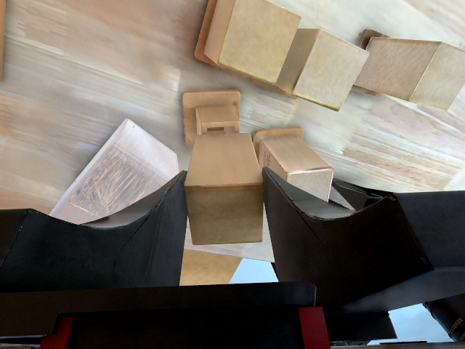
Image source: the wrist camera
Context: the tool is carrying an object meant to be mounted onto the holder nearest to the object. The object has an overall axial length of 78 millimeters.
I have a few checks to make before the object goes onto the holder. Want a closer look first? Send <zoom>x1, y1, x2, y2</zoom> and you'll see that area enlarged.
<zoom>150, 100, 310, 260</zoom>
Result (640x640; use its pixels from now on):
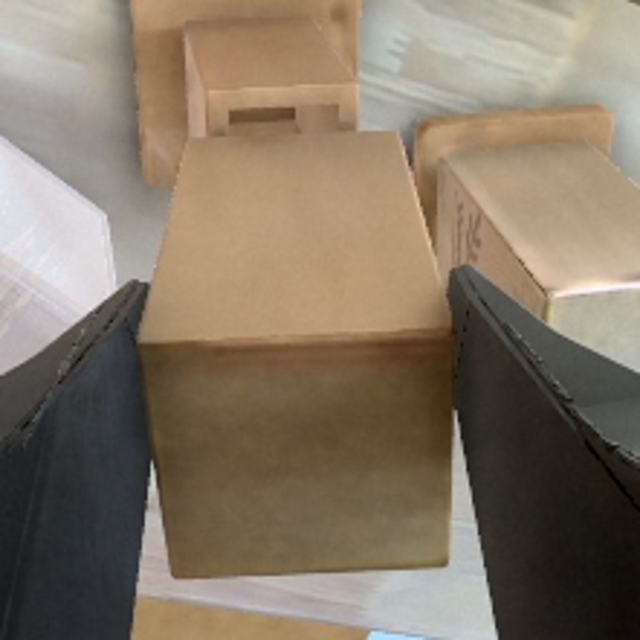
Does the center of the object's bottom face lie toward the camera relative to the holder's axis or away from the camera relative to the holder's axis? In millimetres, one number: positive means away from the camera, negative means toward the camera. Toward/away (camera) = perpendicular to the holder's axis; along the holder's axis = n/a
13.2
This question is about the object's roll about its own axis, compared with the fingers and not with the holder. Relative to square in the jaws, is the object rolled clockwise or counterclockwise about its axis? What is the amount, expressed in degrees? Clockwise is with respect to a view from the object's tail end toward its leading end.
0°
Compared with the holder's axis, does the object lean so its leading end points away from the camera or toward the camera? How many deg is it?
5° away
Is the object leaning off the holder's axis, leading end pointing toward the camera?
No
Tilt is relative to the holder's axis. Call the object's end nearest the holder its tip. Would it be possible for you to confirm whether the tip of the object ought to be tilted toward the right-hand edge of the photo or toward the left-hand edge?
It ought to be tilted toward the left-hand edge.
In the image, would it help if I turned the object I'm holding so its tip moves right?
No
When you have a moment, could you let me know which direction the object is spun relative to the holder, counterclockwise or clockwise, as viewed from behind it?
Counterclockwise
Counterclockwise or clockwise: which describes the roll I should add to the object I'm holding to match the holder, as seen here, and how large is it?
Clockwise, 3°.
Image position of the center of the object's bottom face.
x=298, y=231
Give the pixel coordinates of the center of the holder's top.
x=283, y=158
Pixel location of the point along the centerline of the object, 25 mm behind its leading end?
x=300, y=288
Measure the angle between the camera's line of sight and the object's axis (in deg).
25
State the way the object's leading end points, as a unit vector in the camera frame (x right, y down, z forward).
[-0.04, -0.47, 0.88]
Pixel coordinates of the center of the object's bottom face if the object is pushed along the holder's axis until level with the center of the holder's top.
x=292, y=217
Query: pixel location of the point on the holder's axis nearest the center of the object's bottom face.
x=289, y=171
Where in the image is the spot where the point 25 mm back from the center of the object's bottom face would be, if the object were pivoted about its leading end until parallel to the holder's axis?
x=322, y=290
